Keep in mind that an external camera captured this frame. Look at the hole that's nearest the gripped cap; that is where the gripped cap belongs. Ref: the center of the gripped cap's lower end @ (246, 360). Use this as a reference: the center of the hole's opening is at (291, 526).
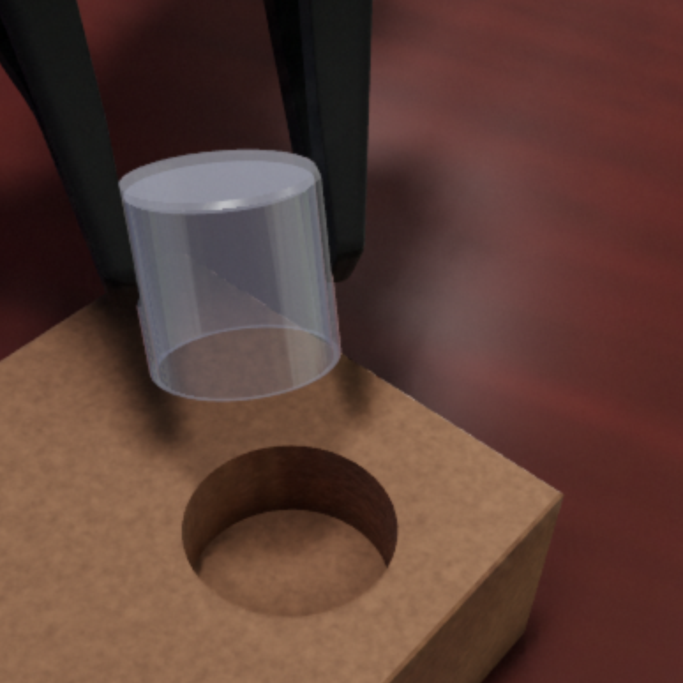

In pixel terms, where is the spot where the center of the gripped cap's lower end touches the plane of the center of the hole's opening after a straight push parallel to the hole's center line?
(249, 430)
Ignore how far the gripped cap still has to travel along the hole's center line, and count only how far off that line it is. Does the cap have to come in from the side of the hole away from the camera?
Yes
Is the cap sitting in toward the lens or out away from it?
out
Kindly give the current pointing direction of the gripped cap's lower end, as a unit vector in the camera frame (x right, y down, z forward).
[0.03, 0.86, 0.50]
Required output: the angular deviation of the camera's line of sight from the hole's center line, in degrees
37 degrees
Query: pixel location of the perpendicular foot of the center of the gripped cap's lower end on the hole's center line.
(291, 459)
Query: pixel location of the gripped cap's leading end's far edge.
(251, 325)
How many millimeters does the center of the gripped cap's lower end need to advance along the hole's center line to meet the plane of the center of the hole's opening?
14.1 mm
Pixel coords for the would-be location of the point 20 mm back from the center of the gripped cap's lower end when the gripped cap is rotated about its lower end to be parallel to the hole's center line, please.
(242, 243)
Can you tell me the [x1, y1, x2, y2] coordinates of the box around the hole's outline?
[181, 446, 397, 616]
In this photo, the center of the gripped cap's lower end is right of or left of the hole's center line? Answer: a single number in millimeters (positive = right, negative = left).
-5.4
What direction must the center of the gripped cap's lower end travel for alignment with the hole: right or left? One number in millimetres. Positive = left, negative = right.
-5.4
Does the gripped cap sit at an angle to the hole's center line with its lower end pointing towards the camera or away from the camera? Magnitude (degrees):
Towards, 22 degrees
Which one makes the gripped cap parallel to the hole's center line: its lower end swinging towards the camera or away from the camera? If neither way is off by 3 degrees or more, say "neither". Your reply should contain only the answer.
Away
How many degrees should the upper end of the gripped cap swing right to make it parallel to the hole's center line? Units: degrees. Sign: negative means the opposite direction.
+6
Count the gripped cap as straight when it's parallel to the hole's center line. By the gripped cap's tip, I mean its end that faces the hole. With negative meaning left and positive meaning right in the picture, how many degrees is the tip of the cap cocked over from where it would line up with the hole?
6°
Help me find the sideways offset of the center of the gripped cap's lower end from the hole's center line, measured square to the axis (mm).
18.0 mm
